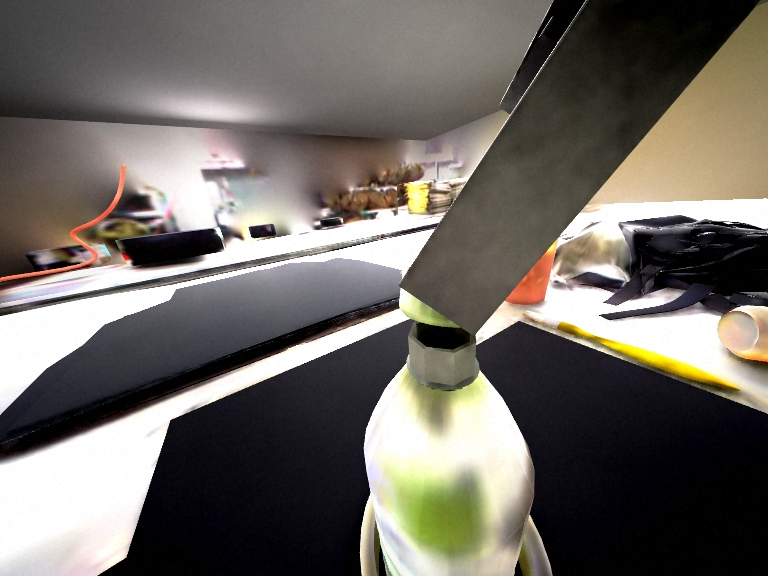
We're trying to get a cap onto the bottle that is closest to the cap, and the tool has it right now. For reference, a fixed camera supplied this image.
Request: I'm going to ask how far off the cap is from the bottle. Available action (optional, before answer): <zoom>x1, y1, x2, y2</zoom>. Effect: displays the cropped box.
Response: <zoom>380, 260, 510, 390</zoom>
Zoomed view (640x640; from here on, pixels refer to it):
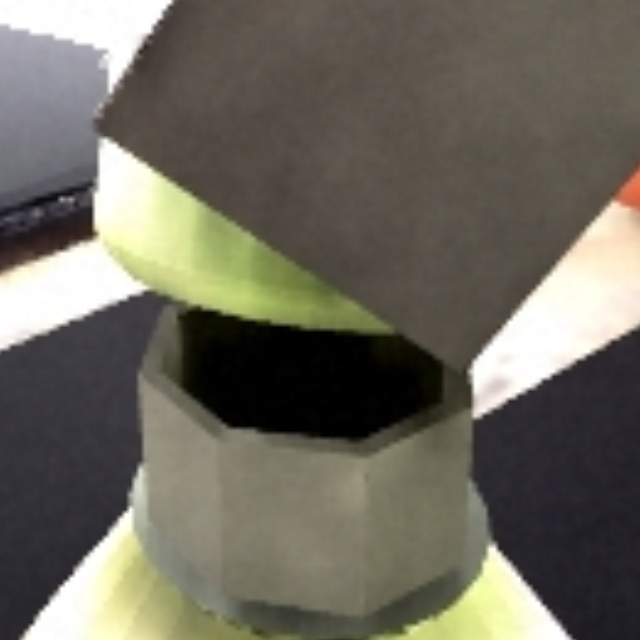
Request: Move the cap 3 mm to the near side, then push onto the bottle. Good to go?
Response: Not yet. Swing the cap's rear end 6° left and 13° to the near side, pivoting on its lower end. Then make that move, and guide it straight on.
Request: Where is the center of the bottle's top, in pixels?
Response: (305, 353)
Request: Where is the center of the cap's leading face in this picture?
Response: (292, 268)
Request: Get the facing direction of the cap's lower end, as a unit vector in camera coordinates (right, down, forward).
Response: [-0.07, 0.98, 0.17]
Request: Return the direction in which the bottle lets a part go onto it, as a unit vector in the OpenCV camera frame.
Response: [0.09, 0.93, 0.36]
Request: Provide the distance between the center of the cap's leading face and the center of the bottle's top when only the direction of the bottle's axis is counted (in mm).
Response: 5
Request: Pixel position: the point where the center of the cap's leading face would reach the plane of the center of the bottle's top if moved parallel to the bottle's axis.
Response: (292, 331)
